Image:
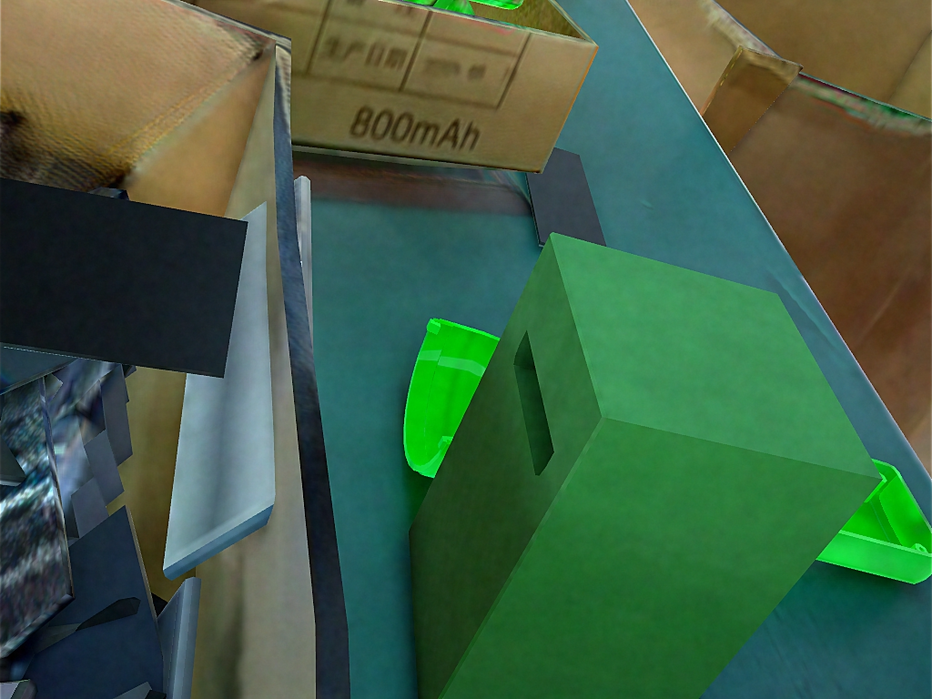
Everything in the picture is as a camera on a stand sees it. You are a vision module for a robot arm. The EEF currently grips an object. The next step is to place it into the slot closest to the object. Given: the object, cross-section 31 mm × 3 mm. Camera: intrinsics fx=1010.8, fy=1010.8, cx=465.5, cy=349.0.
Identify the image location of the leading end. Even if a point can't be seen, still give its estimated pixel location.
(236, 299)
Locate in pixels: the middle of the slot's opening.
(531, 401)
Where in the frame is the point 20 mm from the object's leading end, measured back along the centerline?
(115, 279)
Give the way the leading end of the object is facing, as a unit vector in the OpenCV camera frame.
[0.96, 0.15, 0.23]
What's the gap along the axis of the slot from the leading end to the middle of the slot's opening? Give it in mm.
59 mm
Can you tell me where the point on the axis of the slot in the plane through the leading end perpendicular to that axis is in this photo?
(226, 333)
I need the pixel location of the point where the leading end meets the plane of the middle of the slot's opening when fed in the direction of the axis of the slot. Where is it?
(547, 371)
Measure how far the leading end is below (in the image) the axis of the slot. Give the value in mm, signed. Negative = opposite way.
-6
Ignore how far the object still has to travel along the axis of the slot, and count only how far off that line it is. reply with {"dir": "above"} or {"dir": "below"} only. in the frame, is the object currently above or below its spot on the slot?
{"dir": "above"}
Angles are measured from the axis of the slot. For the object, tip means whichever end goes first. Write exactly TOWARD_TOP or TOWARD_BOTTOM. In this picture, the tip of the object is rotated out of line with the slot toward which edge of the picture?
TOWARD_TOP
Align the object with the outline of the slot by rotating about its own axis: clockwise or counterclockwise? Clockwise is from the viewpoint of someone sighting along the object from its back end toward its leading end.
counterclockwise
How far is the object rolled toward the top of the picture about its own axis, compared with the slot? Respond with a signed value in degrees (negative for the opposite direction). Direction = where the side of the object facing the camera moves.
-23
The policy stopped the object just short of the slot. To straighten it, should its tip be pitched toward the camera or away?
Its tip should be pitched away from the camera.
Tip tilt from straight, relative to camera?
3° toward the camera.
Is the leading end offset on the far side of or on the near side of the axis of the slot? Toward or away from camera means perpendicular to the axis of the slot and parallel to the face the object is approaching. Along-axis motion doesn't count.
near side
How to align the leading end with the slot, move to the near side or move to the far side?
far side
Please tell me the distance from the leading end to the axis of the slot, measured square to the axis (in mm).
8
